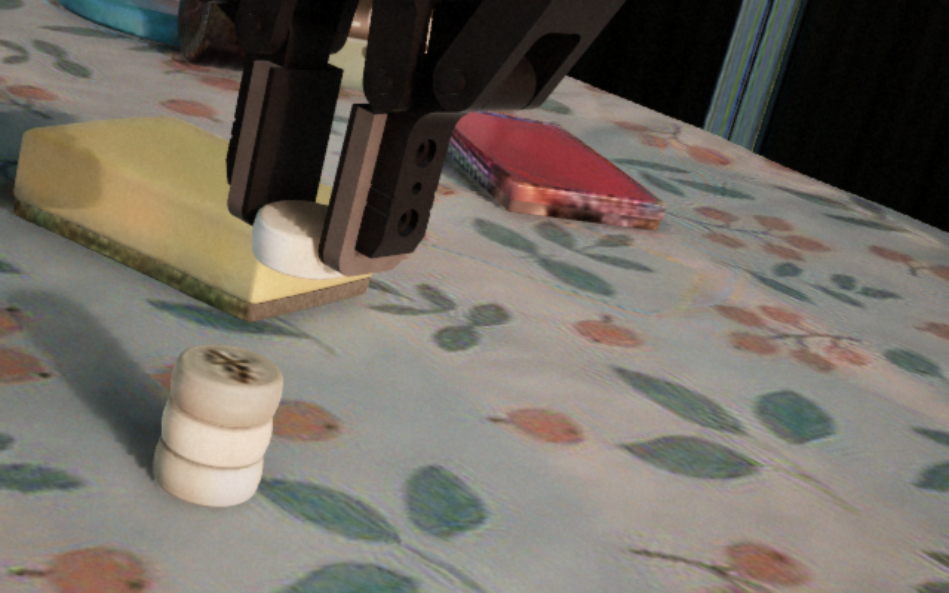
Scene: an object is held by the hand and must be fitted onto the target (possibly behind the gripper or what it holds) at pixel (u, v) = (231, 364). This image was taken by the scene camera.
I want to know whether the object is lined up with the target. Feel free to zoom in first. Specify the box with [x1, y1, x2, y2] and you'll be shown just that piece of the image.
[130, 220, 430, 520]
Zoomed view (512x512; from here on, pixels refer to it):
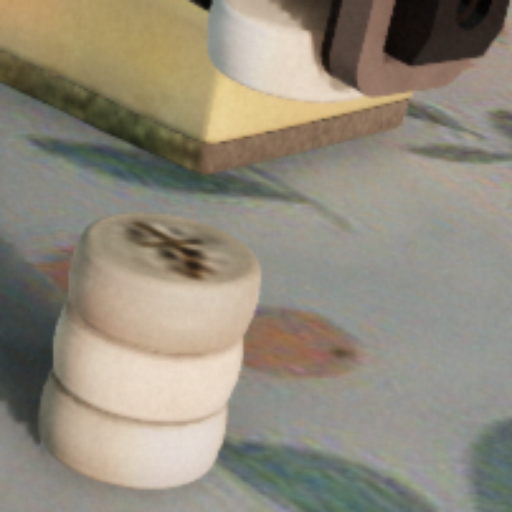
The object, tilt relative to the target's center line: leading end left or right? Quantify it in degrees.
Right, 3°
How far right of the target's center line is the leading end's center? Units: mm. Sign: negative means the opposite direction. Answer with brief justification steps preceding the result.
Leading end at [296, 67], target at [172, 247]
Gap along the axis ≈ 24.3 mm
Pushed straight on, it lands at [258, 231]
Its miss has a component of 79.9 px right
Scale that way ≈ 7.52 px/mm
Offset = 79.9 / 7.52 = 10.6 mm
So: 10.6
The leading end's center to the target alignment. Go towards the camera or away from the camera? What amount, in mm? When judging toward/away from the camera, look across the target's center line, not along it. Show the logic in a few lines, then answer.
Leading end at [296, 67], target at [172, 247]
Gap along the axis ≈ 24.3 mm
Pushed straight on, it lands at [258, 231]
Its miss has a component of 33.7 px away from the camera
Scale that way ≈ 2.92 px/mm
Offset = 33.7 / 2.92 = 11.5 mm
So: Towards, 11.5 mm
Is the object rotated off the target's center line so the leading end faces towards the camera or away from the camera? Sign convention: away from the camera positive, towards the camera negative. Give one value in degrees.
4
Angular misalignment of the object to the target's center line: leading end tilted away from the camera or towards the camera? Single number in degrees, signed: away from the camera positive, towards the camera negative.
4
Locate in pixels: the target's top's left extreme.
[81, 228]
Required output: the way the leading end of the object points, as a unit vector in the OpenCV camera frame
[-0.19, 0.90, 0.40]
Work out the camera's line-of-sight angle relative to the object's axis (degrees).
67°
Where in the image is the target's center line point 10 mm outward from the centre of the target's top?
[187, 179]
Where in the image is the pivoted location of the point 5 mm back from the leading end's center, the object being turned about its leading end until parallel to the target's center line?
[304, 33]
